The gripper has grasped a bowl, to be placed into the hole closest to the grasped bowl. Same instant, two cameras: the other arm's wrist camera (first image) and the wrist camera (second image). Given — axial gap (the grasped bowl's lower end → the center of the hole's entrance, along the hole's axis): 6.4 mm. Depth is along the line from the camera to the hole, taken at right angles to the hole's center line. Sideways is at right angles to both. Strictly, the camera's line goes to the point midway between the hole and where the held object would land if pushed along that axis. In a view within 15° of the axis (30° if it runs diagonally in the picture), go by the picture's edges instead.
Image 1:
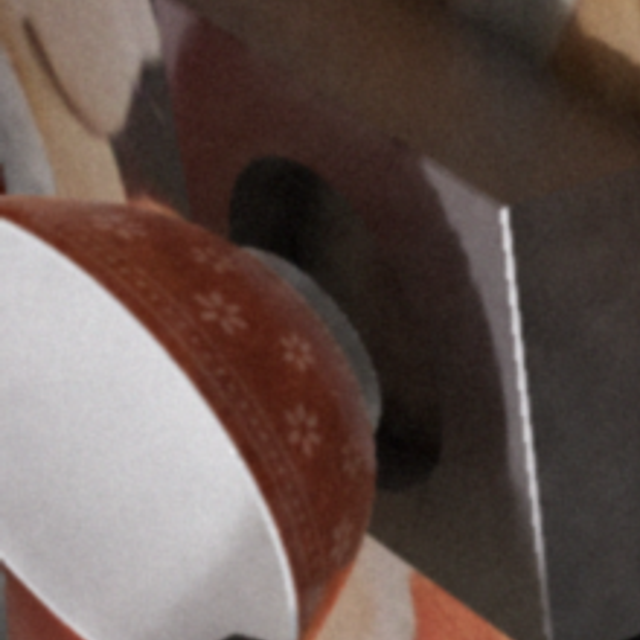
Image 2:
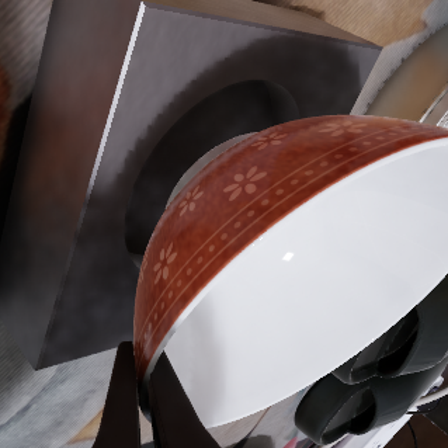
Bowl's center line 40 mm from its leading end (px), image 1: (119, 442)
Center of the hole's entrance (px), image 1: (333, 327)
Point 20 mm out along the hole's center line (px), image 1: (236, 360)
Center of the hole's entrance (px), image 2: (218, 187)
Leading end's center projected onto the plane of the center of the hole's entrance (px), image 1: (328, 336)
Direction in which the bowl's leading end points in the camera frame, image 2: [-0.45, -0.68, 0.58]
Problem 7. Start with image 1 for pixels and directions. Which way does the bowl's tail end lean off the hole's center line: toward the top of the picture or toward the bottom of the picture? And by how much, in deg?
Down, 8.9 degrees
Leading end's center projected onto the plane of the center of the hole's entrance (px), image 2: (214, 181)
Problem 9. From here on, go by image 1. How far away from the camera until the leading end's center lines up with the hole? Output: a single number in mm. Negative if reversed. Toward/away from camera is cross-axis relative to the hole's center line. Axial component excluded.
-4.0
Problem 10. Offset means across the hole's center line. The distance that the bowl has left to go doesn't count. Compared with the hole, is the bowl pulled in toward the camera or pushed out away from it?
Pushed out
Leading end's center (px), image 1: (298, 346)
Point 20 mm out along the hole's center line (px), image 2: (261, 220)
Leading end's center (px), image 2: (227, 191)
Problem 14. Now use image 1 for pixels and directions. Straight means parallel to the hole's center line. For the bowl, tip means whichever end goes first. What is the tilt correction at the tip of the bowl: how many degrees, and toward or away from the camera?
4.9° toward the camera
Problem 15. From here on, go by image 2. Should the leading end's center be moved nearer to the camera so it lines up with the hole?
No
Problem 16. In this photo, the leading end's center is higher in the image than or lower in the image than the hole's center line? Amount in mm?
Higher, 0.8 mm
